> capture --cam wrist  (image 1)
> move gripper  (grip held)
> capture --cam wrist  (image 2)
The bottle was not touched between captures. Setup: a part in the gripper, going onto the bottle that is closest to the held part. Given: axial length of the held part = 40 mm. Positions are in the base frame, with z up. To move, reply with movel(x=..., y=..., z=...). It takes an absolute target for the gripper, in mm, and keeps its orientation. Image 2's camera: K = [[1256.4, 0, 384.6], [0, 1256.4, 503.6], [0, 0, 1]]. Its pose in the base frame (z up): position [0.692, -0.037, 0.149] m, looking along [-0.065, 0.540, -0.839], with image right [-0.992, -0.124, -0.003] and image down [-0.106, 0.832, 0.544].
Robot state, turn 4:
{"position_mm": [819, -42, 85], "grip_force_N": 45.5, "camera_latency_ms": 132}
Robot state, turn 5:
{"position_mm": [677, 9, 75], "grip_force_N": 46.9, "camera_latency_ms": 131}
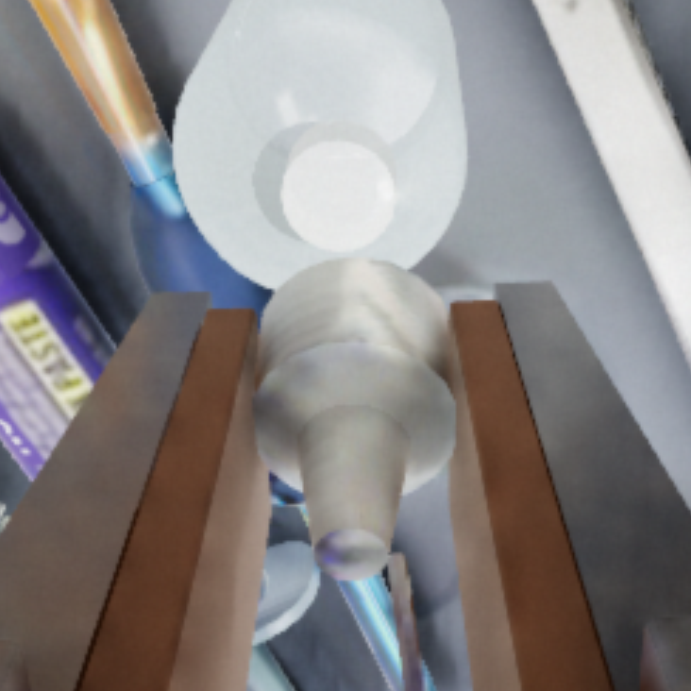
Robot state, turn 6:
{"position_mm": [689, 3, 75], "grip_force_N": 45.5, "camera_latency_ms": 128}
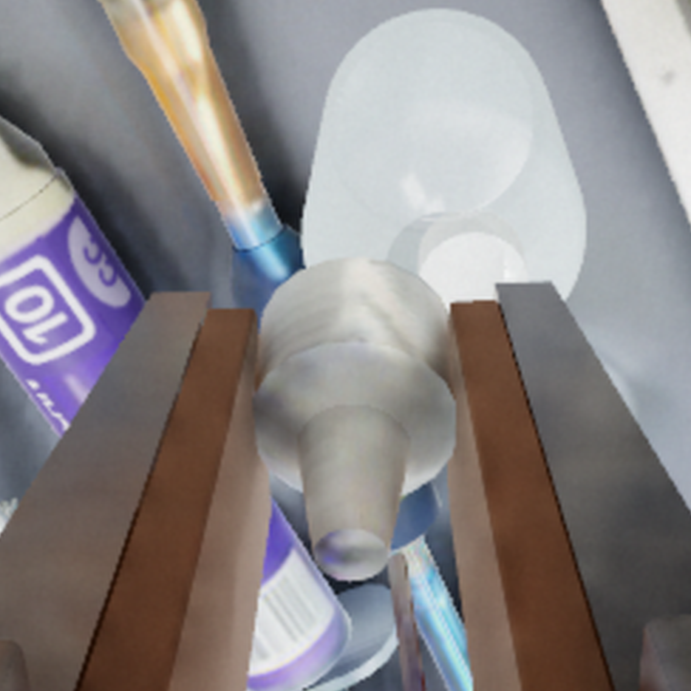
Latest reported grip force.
45.5 N
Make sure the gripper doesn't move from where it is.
movel(x=689, y=3, z=75)
